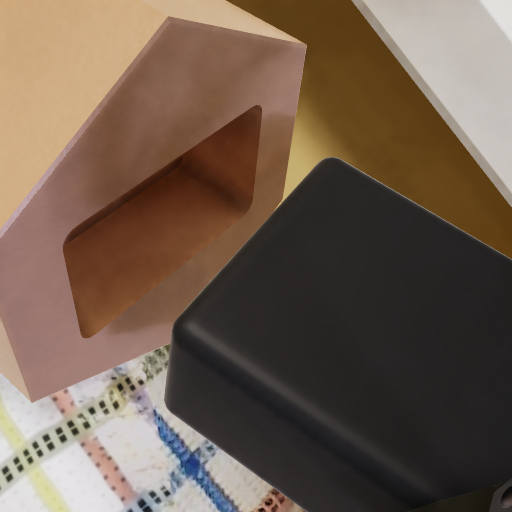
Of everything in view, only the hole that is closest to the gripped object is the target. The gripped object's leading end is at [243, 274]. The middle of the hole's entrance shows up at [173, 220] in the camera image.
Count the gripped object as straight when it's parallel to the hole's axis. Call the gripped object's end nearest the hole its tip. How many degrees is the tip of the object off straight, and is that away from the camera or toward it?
9°, toward the camera
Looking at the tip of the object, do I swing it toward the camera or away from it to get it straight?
Away
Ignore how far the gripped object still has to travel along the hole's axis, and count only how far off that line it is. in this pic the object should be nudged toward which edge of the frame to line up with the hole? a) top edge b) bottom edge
a
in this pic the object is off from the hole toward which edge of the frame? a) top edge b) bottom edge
b
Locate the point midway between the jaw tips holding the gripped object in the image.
[478, 427]
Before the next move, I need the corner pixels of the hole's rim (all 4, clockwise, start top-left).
[59, 237], [263, 99], [251, 209], [82, 344]
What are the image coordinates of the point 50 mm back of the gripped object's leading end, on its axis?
[398, 375]
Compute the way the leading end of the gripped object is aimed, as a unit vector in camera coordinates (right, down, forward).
[-0.82, -0.53, 0.22]
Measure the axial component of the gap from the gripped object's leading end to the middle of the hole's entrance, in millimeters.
28 mm
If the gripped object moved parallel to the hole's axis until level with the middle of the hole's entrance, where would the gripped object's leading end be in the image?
[173, 223]
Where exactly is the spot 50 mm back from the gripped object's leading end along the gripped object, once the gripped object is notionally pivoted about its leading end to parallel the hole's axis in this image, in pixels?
[391, 383]
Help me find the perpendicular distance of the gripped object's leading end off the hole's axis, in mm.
1 mm
